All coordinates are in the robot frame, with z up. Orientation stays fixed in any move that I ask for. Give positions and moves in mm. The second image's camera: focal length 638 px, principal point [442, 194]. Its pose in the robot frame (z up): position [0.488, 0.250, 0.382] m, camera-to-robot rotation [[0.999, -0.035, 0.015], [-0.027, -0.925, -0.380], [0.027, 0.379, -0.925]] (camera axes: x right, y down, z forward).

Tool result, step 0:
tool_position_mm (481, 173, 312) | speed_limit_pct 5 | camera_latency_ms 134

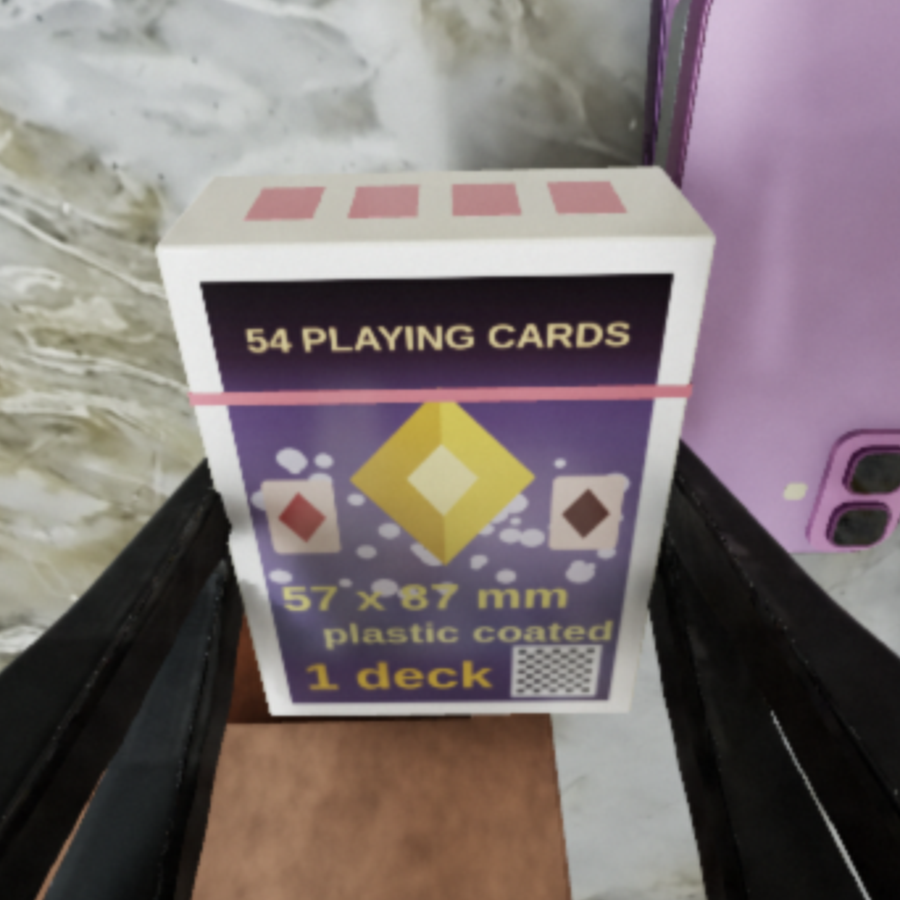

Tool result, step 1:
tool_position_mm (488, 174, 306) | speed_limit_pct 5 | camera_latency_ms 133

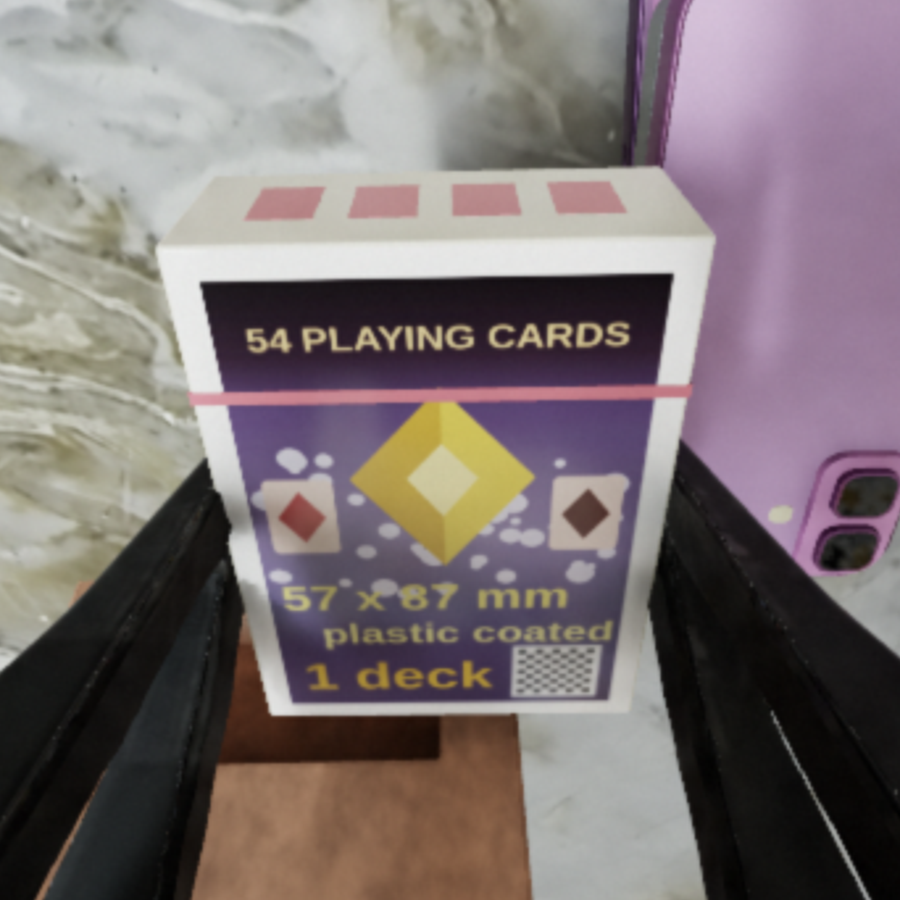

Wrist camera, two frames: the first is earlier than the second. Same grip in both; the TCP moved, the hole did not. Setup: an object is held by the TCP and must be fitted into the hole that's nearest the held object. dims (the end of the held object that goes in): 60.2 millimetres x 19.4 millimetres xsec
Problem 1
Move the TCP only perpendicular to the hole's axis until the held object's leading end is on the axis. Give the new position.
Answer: (453, 174, 305)
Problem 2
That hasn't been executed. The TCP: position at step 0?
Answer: (481, 173, 312)
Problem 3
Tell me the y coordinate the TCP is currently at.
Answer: 174 mm
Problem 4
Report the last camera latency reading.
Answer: 133 ms
